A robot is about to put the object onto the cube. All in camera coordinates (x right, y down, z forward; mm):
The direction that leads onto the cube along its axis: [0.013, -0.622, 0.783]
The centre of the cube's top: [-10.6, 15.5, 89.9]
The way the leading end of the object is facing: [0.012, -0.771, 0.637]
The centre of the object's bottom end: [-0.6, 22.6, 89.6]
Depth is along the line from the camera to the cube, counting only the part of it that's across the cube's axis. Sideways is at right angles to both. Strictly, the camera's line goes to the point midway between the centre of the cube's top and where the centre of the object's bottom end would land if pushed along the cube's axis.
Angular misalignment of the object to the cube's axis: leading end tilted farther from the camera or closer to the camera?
Closer
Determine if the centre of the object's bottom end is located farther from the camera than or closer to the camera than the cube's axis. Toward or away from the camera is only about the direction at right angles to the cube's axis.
Farther
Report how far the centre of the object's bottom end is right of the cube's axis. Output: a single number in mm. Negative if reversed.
10.5
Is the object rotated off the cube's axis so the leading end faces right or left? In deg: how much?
1.1° left
